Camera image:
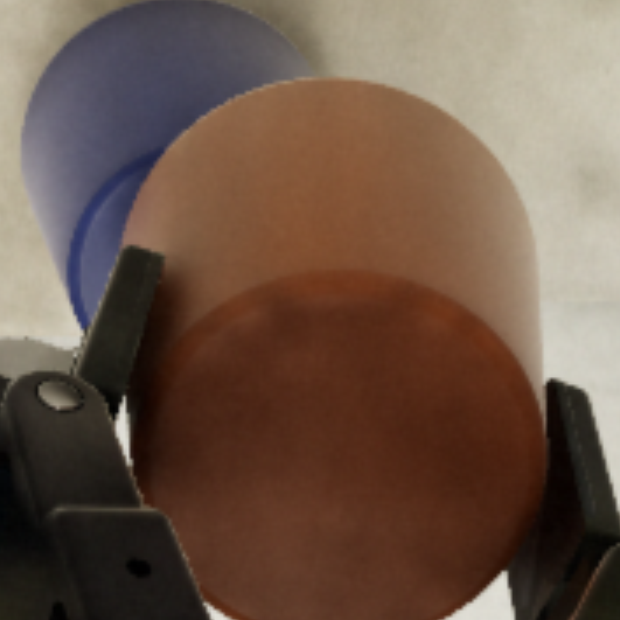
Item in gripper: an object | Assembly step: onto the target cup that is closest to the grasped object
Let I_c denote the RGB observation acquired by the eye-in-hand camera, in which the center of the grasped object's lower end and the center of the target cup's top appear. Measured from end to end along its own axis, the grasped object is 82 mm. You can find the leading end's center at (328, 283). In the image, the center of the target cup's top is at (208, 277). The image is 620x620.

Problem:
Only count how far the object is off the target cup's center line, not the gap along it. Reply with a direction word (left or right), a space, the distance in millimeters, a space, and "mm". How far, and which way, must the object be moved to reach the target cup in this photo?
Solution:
left 21 mm
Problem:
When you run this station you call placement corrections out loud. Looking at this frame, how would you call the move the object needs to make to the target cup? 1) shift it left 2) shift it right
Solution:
1
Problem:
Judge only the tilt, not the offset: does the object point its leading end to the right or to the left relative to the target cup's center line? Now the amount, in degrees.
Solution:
Right, 7 degrees
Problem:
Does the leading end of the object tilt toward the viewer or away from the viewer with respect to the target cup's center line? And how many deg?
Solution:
Away, 9 degrees
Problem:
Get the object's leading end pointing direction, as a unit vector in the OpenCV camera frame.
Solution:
[-0.09, -0.26, 0.96]
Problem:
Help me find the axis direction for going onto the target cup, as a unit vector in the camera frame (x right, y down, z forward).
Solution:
[-0.25, -0.35, 0.90]
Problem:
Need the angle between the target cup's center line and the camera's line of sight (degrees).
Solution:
23 degrees
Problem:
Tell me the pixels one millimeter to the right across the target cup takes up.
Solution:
5.2
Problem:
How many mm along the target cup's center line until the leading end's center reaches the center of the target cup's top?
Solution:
9 mm
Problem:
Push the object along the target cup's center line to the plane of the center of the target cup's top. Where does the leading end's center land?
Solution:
(320, 265)
